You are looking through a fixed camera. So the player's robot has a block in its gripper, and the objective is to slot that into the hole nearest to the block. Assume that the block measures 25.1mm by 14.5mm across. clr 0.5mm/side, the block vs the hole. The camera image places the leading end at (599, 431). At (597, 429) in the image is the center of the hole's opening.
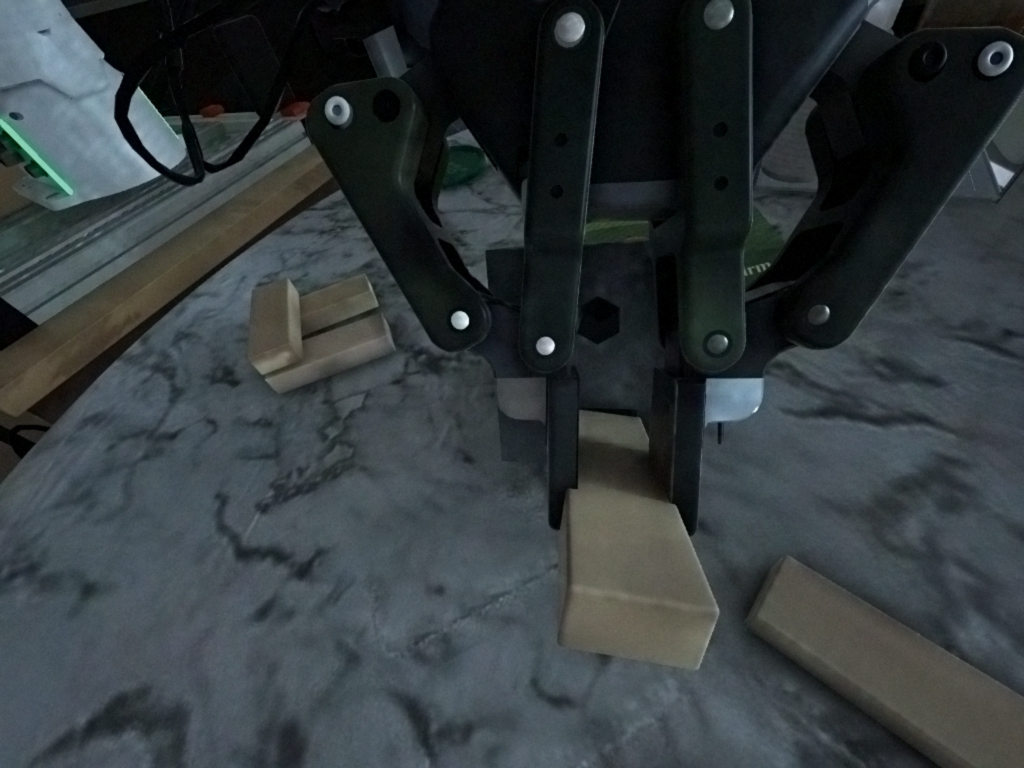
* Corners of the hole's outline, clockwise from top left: (558, 407), (637, 409), (635, 451), (559, 447)
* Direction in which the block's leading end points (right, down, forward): [0.11, -0.35, 0.93]
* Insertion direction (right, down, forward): [0.22, -0.33, 0.92]
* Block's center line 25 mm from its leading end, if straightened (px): (596, 469)
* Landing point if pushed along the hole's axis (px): (599, 428)
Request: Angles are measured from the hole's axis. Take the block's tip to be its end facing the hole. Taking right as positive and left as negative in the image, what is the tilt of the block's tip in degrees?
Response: -6.4°
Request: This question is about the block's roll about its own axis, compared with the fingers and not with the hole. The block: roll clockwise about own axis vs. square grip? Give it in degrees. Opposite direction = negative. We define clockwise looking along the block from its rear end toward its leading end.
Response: 7.9
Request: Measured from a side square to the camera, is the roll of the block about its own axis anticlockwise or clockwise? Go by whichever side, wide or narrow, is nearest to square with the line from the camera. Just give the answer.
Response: Clockwise
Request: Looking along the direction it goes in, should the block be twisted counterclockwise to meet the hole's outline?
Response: Yes.
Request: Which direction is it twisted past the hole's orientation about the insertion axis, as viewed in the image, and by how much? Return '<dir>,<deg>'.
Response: clockwise,9.2
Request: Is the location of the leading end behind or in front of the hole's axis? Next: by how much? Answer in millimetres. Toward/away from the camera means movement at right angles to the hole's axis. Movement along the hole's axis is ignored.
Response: 0 mm
